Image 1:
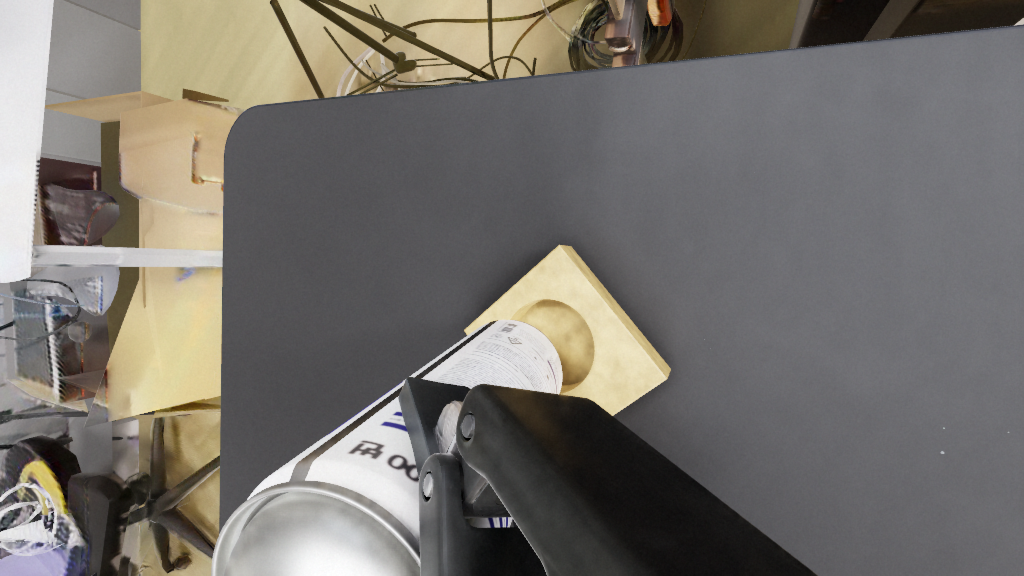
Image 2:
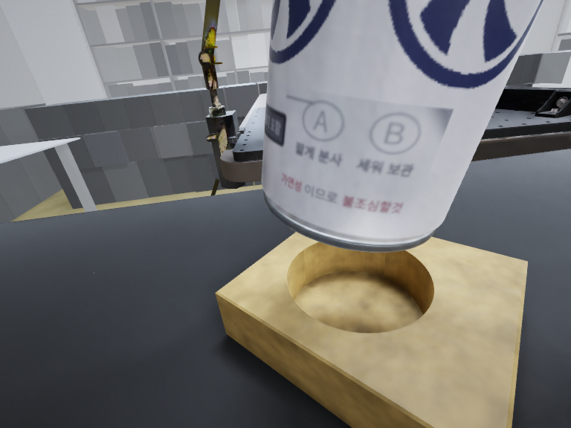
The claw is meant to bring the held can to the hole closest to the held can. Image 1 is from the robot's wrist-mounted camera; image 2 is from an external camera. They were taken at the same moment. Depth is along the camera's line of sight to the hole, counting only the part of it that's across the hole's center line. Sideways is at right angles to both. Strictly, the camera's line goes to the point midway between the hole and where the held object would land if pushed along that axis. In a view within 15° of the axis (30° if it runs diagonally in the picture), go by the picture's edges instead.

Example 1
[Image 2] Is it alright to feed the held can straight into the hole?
Not yet. Swing the held can's rear end 11 degrees to the left, pivoting on its leading end. Shift the held can 4 mm to the right and 9 mm away from the viewer. Then slide it straight in.
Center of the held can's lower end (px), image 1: (511, 369)
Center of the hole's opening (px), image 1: (547, 346)
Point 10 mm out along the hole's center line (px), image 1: (541, 349)
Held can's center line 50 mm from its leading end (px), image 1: (485, 402)
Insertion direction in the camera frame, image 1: [0.41, -0.05, 0.91]
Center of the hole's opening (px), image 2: (355, 274)
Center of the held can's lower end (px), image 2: (346, 201)
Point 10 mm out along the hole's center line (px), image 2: (356, 255)
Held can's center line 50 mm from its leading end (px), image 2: (386, 33)
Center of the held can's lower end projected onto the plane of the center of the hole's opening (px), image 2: (345, 287)
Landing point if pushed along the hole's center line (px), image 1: (536, 356)
